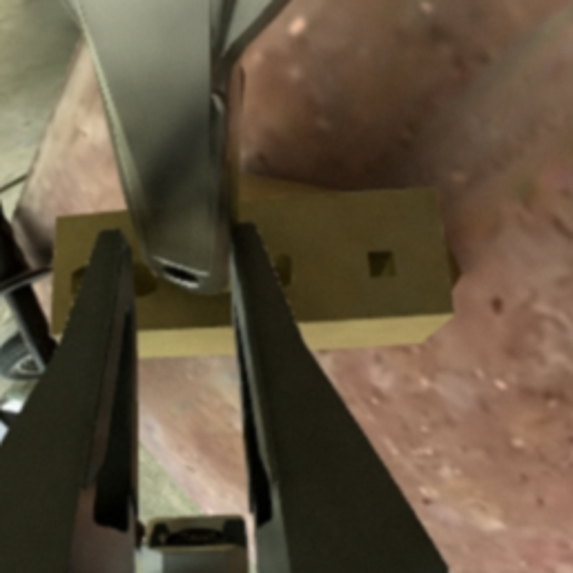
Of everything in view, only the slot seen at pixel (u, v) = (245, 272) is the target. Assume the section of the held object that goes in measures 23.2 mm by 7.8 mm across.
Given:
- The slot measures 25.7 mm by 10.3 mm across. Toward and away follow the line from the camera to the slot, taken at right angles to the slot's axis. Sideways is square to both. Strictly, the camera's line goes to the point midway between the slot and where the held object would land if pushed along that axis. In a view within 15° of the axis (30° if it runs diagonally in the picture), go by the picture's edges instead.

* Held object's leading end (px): (189, 280)
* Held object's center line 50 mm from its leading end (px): (182, 202)
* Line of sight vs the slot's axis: 17°
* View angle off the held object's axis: 18°
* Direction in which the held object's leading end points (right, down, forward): [0.08, 0.28, 0.96]
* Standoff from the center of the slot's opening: 1 mm
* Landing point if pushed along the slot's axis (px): (190, 281)
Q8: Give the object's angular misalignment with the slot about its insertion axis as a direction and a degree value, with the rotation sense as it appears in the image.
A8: clockwise 21 deg
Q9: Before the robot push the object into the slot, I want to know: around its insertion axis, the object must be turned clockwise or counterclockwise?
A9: Counterclockwise
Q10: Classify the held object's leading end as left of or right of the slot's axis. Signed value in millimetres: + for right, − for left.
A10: -15
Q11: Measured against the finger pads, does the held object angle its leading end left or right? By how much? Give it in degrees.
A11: Left, 1°
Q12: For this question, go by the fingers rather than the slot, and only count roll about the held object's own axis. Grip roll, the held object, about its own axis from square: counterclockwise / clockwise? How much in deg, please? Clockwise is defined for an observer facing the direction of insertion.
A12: Clockwise, 23°
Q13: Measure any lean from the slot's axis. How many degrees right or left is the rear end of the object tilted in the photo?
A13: 8° right.
